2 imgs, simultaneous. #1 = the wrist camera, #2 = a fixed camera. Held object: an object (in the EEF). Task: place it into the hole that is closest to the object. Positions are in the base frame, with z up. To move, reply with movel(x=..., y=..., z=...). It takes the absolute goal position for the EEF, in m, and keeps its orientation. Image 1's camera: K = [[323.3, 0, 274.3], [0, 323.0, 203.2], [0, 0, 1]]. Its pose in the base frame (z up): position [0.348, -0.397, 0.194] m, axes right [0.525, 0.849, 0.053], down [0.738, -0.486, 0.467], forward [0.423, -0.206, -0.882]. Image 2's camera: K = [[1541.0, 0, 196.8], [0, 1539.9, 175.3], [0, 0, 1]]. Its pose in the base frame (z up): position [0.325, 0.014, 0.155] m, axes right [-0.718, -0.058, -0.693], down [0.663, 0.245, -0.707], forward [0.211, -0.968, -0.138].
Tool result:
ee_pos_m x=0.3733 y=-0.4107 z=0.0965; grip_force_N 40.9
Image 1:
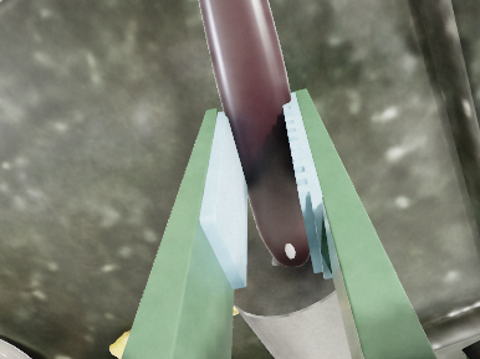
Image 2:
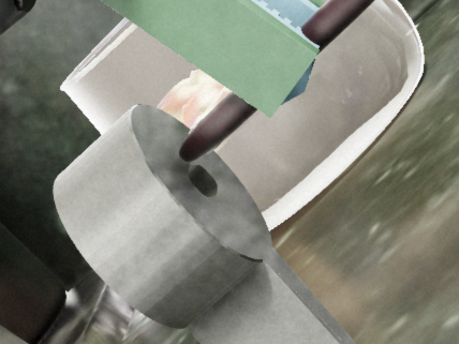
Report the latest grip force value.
40.9 N
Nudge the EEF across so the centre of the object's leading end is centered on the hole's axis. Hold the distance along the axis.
movel(x=0.3732, y=-0.4112, z=0.0873)
